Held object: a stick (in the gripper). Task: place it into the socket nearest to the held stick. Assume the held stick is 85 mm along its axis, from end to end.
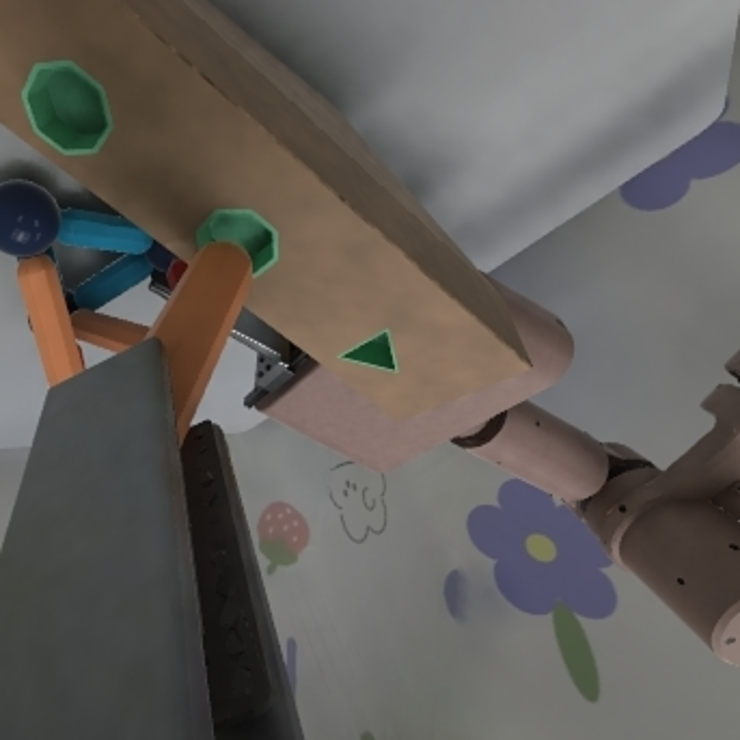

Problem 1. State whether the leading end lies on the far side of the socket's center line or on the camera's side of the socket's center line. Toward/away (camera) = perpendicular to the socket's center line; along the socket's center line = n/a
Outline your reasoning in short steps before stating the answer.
Leading end at [230, 255], socket at [237, 245]
Gap along the axis ≈ 2.7 mm
Pushed straight in, it lands at [232, 250]
Its miss has a component of 6.0 px away from the camera
Scale that way ≈ 2.71 px/mm
Offset = 6.0 / 2.71 = 2.2 mm
Answer: far side
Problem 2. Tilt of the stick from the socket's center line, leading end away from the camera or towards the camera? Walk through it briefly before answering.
If it were straight, the stick would be seen about 36° from end-on
It's seen about 42° from end-on
Its rear end leans 42 - 36 = 6° away from the camera, so its leading end points towards the camera
Answer: towards
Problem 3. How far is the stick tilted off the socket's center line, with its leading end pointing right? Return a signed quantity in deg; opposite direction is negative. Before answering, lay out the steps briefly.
Leading end at [230, 255]
30 mm back along its center line: [194, 325]
If it were straight, that would be at [210, 323]
The difference has a component of 15.7 px left
At about 3.96 px/mm, that's 15.7 / 3.96 = 4.0 mm
Its rear end leans asin(4.0 / 30) = 8° that way, so its leading end points right
Answer: 8
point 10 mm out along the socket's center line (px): [231, 264]
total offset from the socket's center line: 2.5 mm
